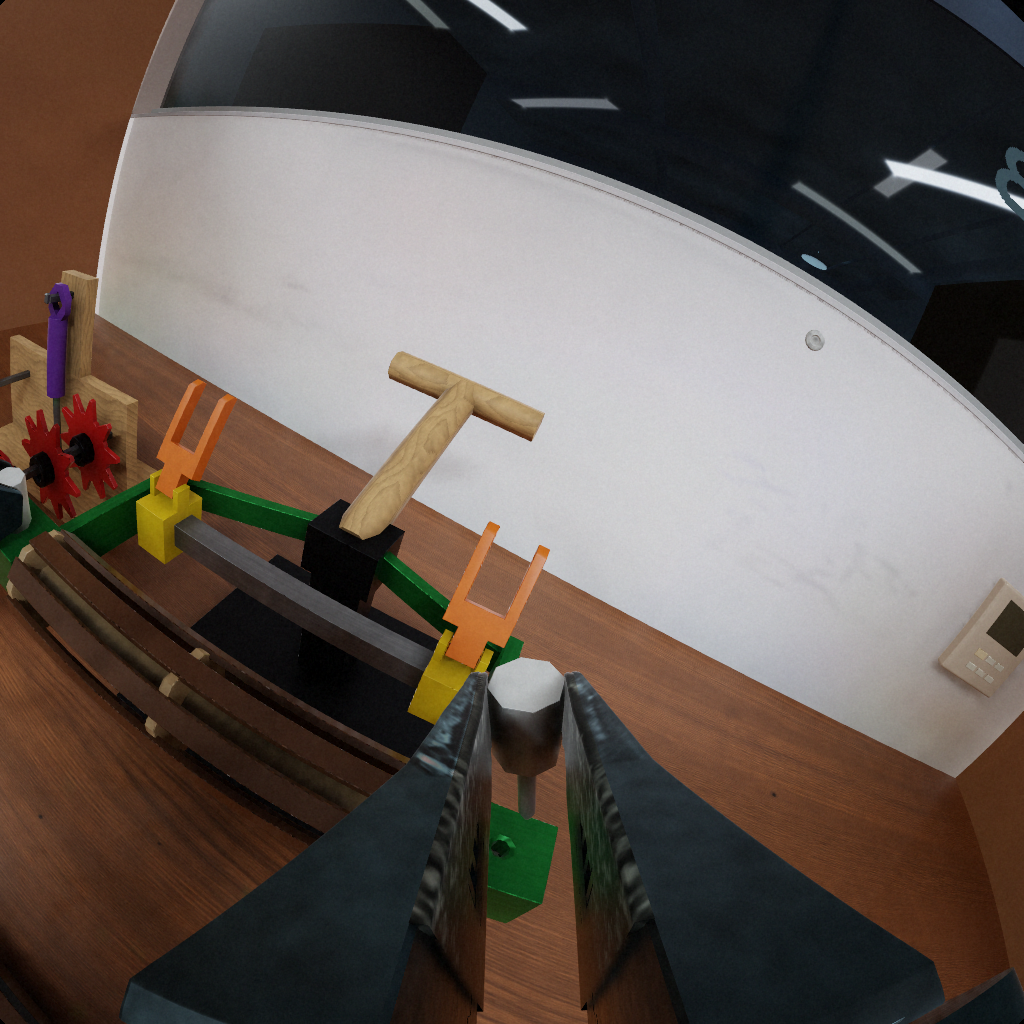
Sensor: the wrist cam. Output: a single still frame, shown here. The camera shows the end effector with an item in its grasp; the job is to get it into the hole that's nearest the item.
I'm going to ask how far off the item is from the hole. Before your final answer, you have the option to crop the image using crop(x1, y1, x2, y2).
crop(440, 730, 630, 920)
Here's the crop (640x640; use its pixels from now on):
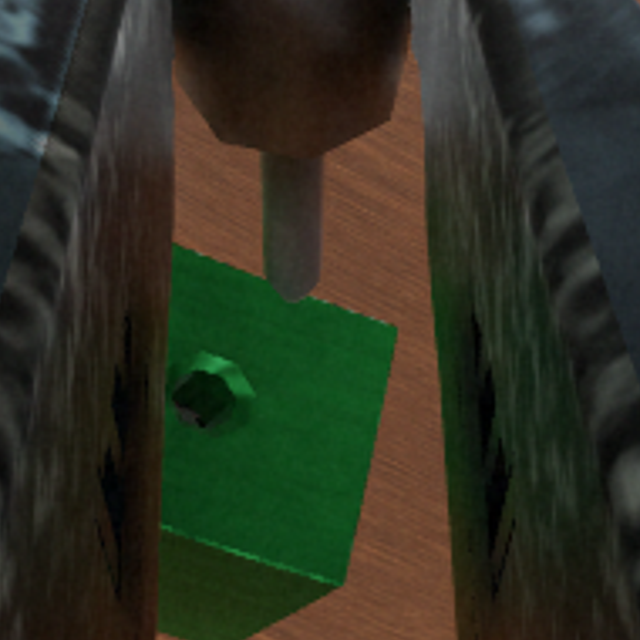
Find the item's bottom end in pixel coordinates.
(293, 294)
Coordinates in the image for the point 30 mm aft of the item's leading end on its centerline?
(292, 86)
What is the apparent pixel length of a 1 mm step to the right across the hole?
11.0
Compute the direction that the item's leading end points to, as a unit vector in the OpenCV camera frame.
[0.02, 0.89, 0.45]
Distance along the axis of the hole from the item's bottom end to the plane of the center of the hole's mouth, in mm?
19.5 mm
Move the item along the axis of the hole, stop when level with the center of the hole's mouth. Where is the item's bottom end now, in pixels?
(205, 378)
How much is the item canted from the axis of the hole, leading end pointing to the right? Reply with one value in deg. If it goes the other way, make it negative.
23
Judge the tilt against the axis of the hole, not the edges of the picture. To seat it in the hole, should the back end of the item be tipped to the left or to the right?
right
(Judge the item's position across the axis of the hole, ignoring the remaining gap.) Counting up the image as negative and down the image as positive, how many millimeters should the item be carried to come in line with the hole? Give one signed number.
+1.6 mm
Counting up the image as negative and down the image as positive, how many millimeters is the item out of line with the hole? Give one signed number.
-1.6 mm
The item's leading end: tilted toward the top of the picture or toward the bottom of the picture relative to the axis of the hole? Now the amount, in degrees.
Down, 3°
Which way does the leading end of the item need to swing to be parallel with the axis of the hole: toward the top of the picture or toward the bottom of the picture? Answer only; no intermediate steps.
Up
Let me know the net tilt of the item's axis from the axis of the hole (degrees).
23°
